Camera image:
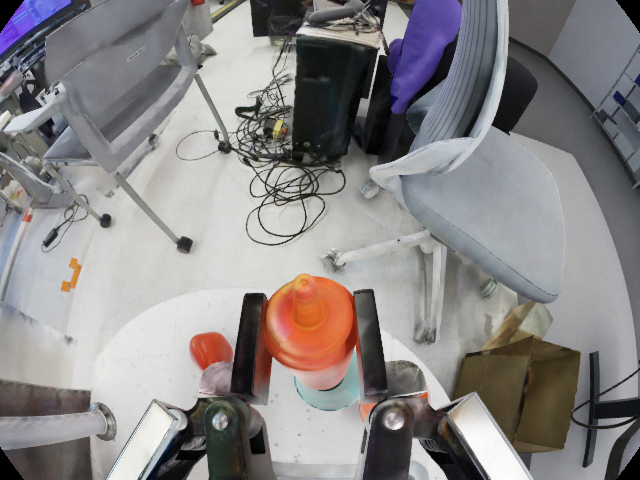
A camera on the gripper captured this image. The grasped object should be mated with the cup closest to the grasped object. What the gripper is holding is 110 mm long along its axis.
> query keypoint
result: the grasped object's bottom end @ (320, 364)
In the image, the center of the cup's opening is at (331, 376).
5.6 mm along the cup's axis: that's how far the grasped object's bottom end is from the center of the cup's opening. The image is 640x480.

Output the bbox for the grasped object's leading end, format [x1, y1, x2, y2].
[294, 339, 347, 389]
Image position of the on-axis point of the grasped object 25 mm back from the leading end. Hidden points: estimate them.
(319, 359)
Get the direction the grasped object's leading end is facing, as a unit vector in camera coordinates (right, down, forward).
[0.02, 0.55, 0.84]
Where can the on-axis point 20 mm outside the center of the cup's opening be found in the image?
(334, 378)
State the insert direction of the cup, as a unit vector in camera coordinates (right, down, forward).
[-0.05, 0.45, 0.89]
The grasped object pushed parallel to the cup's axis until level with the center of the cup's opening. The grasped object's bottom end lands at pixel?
(320, 364)
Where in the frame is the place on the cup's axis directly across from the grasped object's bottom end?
(332, 377)
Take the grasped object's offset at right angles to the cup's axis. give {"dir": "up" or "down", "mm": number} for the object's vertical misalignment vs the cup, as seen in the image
{"dir": "up", "mm": 8.8}
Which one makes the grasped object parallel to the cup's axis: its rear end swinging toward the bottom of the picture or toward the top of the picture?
down
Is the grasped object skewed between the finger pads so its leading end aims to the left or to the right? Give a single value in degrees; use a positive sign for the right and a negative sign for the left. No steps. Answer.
-3
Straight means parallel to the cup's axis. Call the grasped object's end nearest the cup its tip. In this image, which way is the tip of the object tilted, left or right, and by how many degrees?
Right, 4 degrees
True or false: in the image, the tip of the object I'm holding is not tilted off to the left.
True
